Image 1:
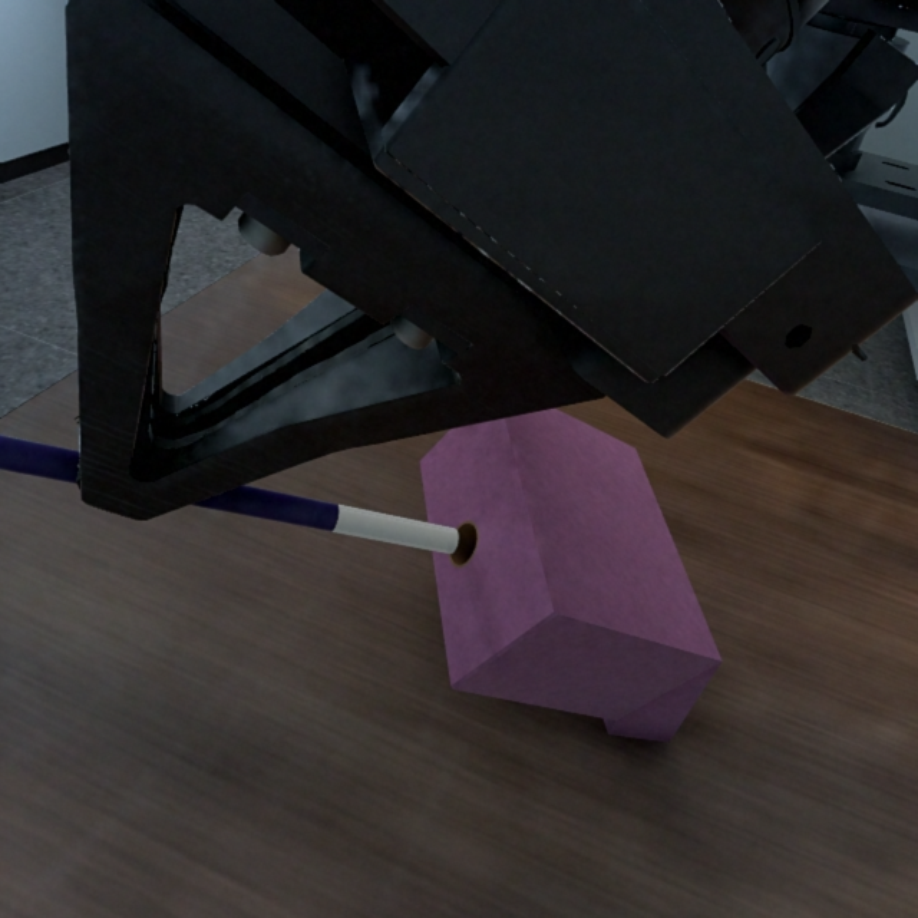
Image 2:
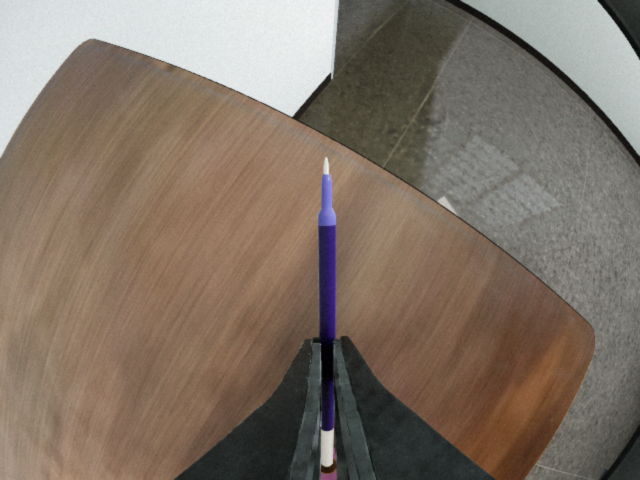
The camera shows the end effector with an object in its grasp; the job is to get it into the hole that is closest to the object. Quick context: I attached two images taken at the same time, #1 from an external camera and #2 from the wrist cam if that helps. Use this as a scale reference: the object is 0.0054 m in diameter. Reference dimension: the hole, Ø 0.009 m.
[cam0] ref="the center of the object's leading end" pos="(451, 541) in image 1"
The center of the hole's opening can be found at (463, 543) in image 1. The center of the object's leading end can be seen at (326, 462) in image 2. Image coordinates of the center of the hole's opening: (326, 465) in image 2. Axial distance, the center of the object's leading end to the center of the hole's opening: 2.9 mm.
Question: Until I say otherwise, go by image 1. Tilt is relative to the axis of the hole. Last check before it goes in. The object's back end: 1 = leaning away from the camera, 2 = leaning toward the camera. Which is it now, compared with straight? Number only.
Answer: 1

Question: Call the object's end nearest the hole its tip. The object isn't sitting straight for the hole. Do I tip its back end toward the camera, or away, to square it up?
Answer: Toward

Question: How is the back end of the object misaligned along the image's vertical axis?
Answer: Tilted down

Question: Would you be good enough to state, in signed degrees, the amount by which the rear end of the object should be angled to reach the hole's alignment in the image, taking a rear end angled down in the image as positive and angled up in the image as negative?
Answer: -6°
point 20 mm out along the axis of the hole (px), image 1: (383, 517)
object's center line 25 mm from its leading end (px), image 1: (338, 518)
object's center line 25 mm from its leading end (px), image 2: (327, 428)
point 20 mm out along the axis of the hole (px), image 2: (326, 445)
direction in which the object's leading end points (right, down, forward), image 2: [0.01, 0.99, 0.17]
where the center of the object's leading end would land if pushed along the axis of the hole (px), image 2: (326, 464)
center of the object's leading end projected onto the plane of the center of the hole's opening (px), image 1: (462, 544)

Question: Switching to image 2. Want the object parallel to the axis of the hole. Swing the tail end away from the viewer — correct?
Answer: no

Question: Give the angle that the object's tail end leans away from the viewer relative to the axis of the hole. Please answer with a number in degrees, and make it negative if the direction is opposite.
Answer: +8
